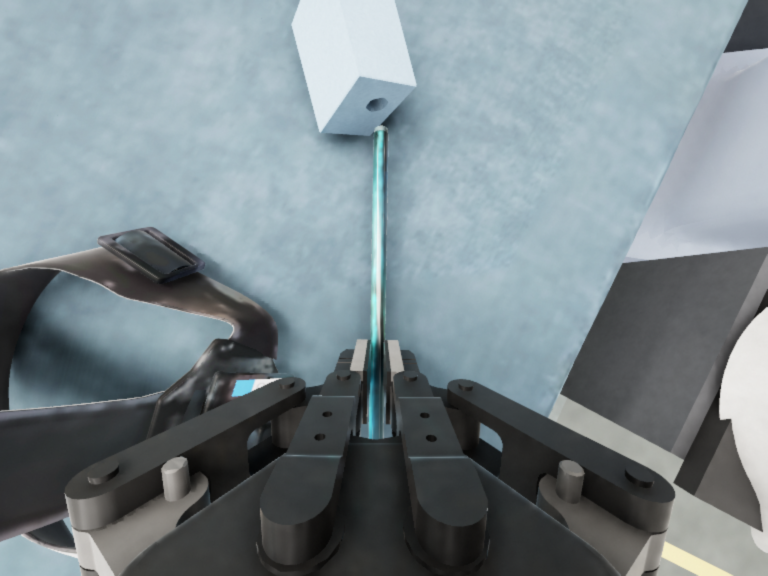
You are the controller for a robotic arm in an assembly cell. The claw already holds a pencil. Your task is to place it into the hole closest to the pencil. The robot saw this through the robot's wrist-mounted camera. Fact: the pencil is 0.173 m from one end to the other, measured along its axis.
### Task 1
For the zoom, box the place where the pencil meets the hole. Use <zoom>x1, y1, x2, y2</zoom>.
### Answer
<zoom>320, 70, 450, 200</zoom>
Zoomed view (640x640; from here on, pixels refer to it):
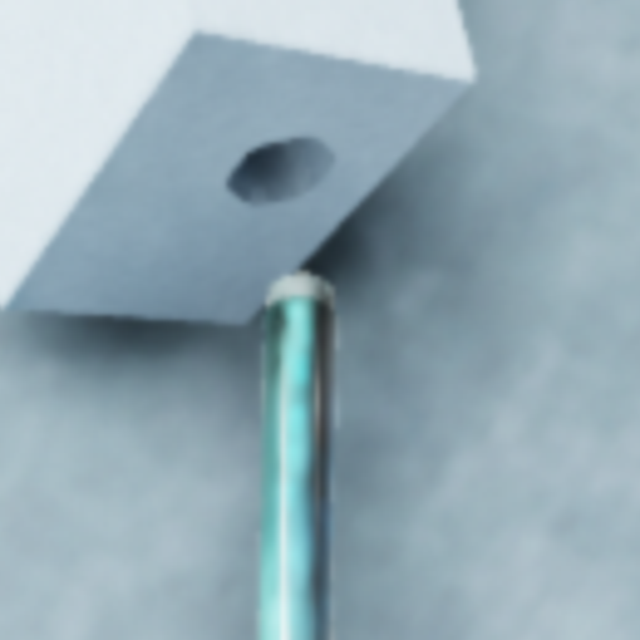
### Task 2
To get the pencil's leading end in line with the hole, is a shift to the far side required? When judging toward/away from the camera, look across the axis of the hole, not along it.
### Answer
no
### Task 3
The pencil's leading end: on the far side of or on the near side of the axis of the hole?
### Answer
far side
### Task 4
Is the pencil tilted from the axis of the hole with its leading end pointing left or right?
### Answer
right
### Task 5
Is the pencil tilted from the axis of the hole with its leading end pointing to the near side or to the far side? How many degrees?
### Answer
far side, 2.5°
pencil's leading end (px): x=301, y=285
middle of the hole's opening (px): x=281, y=171
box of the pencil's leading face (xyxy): [268, 269, 333, 302]
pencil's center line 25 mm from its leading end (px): x=297, y=532
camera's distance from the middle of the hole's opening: 17.7 cm
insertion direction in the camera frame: [-0.25, -0.97, 0.00]
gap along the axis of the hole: 8.5 mm
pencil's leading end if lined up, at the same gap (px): x=303, y=256
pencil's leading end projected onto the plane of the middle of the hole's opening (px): x=279, y=204
